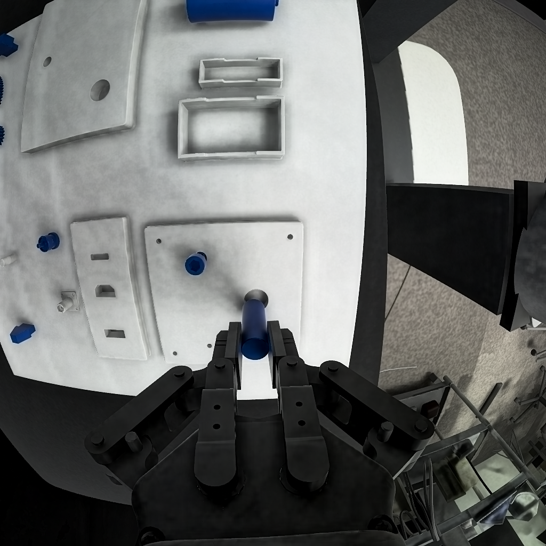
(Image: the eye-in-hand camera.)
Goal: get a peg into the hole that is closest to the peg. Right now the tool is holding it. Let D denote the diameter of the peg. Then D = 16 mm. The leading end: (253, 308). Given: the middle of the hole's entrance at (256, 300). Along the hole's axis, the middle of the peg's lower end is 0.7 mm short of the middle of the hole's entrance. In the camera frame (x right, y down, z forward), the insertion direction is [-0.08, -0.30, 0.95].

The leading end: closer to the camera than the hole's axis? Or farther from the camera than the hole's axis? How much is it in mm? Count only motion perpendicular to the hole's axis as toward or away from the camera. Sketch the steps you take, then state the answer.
Leading end at (253, 308), hole at (256, 300)
Gap along the axis ≈ 0.7 mm
Pushed straight in, it lands at (253, 308)
Its miss has a component of 7.6 px farther from the camera
Scale that way ≈ 1.27 px/mm
Offset = 7.6 / 1.27 = 6.0 mm
So: 6.0 mm farther
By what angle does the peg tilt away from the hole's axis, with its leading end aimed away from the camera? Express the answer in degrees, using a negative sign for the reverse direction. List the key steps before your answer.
Leading end at (253, 308)
30 mm back along its center line: (254, 331)
If it were straight, that would be at (254, 328)
The difference has a component of 2.7 px farther from the camera
At about 1.39 px/mm, that's 2.7 / 1.39 = 1.9 mm
Its tail end leans asin(1.9 / 30) = 4° that way, so its leading end points closer to the camera
So: -4
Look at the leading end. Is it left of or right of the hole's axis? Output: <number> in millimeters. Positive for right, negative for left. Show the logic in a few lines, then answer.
Leading end at (253, 308), hole at (256, 300)
Gap along the axis ≈ 0.7 mm
Pushed straight in, it lands at (253, 308)
Its miss has a component of 3.1 px left
Scale that way ≈ 1.39 px/mm
Offset = 3.1 / 1.39 = 2.2 mm
So: -2.2
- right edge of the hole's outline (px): (268, 300)
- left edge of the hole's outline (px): (244, 301)
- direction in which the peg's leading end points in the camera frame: [-0.08, -0.36, 0.93]
